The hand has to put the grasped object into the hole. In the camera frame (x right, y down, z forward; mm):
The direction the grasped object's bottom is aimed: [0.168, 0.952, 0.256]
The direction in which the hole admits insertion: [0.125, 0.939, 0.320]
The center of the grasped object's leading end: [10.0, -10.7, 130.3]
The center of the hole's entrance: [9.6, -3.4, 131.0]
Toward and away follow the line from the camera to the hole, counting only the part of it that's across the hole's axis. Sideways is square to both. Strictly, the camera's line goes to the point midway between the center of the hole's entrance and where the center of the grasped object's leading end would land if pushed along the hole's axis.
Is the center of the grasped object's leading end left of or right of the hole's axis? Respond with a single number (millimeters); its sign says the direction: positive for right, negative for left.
1.2

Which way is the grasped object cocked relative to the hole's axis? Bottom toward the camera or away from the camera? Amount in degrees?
Toward, 3.6°

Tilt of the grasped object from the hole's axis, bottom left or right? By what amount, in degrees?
Right, 2.6°

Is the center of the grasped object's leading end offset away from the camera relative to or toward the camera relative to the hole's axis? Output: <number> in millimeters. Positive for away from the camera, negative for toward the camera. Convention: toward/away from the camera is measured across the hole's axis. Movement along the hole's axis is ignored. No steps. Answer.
1.8
